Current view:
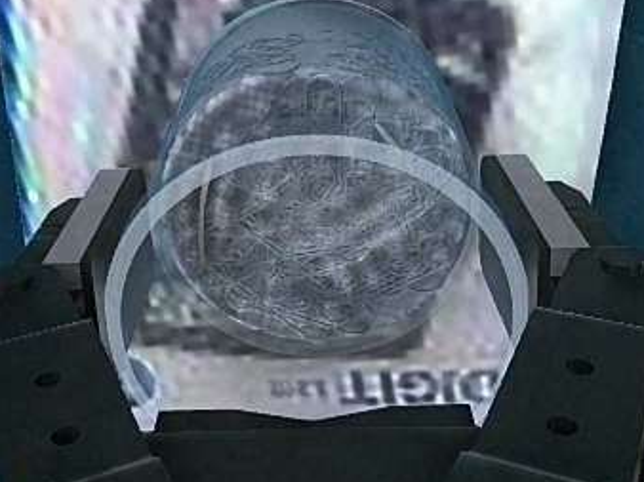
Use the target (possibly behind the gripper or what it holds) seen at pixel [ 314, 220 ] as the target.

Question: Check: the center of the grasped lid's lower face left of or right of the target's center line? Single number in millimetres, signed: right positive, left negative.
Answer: -0.2
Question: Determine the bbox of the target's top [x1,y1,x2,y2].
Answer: [146, 62, 484, 358]
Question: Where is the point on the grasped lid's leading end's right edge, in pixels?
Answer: (518, 297)
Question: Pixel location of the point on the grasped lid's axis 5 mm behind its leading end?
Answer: (315, 320)
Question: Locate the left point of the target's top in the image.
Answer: (145, 221)
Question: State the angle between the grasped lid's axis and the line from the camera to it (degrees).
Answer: 36 degrees
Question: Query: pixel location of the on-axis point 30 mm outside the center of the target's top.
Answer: (315, 326)
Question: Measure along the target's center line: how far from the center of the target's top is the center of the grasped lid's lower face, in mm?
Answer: 23.7 mm
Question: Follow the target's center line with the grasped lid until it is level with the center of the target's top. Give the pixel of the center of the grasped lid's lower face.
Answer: (313, 219)
